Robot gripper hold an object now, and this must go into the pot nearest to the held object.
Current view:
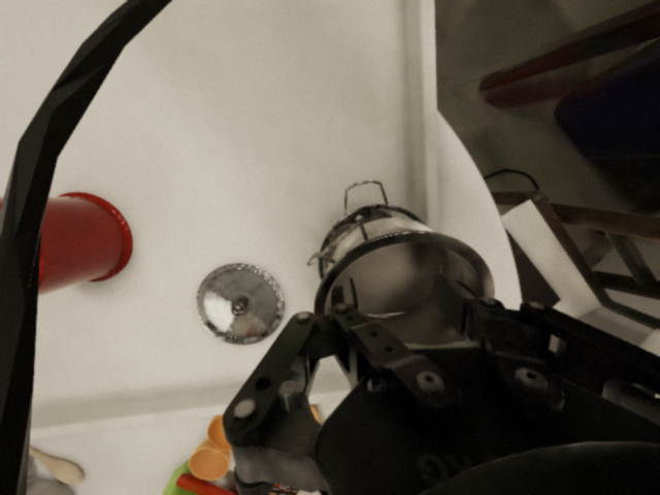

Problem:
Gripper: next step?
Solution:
Swing the object's tail end 16° toward the top of the picture, pivoting on its leading end. Shift the object 1.6 mm to the left. Then slide it straight in.

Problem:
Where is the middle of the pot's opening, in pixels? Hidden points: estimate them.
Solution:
(379, 265)

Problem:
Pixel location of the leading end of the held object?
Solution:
(386, 271)

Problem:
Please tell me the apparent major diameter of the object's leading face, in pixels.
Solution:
116 px

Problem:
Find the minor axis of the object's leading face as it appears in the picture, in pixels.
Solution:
95 px

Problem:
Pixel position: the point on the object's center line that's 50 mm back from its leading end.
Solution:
(405, 320)

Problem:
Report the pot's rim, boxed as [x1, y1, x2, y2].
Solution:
[322, 209, 434, 317]

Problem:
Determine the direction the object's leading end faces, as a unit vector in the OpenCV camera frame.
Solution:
[0.00, -0.45, 0.89]

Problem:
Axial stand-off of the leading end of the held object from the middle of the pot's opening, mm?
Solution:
17.0 mm

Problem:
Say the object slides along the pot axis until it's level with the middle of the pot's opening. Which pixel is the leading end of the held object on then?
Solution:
(381, 265)

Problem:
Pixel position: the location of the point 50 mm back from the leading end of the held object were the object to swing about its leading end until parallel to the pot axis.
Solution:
(411, 298)

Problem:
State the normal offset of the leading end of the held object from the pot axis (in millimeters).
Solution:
1.6 mm
